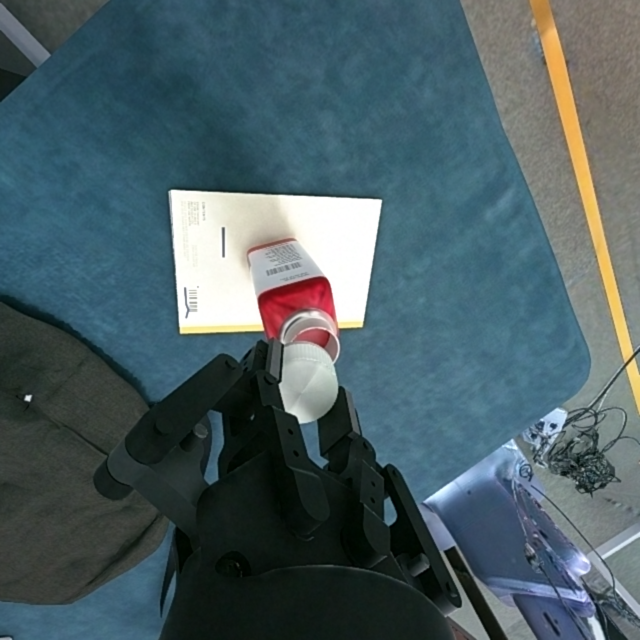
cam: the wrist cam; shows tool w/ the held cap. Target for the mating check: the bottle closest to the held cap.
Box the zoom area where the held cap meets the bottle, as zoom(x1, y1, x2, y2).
zoom(220, 270, 380, 430)
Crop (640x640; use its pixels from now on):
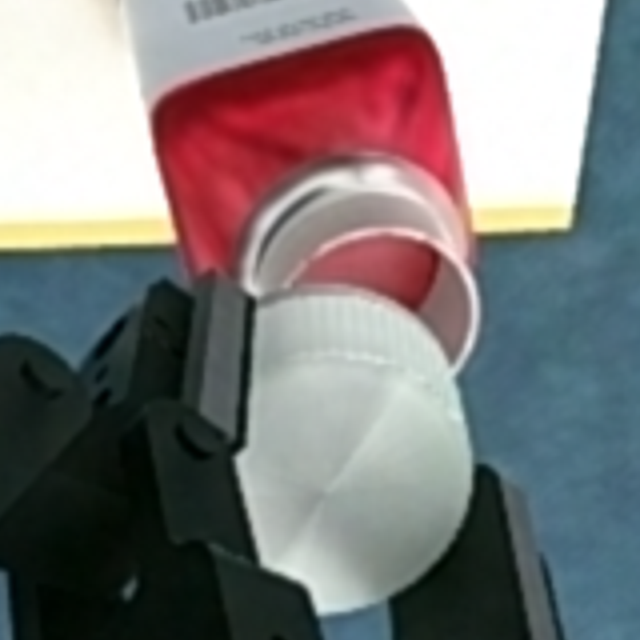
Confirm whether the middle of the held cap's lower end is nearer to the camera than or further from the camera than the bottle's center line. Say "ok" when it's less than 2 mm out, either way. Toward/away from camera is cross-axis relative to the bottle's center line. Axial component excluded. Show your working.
Leading end at (314, 414), bottle at (375, 326)
Gap along the axis ≈ 24.6 mm
Pushed straight on, it lands at (287, 329)
Its miss has a component of 29.2 px nearer to the camera
Scale that way ≈ 5.43 px/mm
Offset = 29.2 / 5.43 = 5.4 mm
Answer: Nearer
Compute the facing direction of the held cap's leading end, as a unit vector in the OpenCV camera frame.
[-0.13, -0.37, 0.92]
